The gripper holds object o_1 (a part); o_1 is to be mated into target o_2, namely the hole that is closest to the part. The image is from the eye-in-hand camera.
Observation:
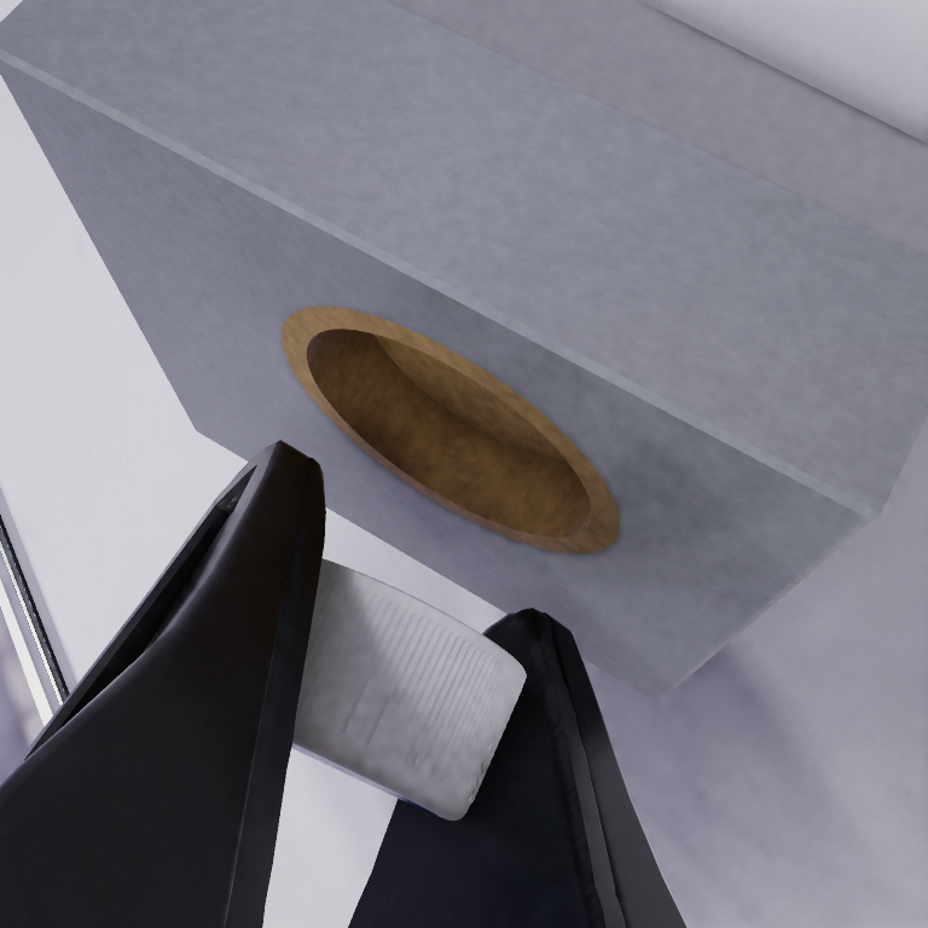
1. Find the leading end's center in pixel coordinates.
[392, 616]

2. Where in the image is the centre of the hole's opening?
[444, 440]

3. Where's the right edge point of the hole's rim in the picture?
[583, 530]

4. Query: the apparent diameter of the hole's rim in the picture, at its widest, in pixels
332

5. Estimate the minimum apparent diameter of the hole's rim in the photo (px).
115

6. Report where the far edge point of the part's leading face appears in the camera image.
[378, 632]

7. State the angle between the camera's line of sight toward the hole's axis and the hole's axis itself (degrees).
70

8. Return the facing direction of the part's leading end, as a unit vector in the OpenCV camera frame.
[0.41, -0.86, 0.32]

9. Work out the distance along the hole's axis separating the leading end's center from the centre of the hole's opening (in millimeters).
16

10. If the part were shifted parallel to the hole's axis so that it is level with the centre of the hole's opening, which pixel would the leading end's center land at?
[473, 490]

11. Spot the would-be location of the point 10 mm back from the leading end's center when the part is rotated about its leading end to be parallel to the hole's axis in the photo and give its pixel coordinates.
[339, 699]

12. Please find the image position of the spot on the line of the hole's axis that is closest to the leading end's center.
[356, 573]

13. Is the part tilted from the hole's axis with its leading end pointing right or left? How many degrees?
7 degrees left

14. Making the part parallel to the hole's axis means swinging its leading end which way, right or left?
Right

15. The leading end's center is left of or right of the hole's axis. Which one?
Right

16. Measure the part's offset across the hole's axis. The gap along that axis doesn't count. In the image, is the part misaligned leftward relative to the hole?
No

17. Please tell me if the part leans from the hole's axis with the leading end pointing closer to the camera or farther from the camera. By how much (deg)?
1 degree closer

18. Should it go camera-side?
Yes.

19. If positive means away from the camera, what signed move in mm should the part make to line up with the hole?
-8 mm

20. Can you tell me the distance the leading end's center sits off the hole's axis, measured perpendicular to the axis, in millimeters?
10
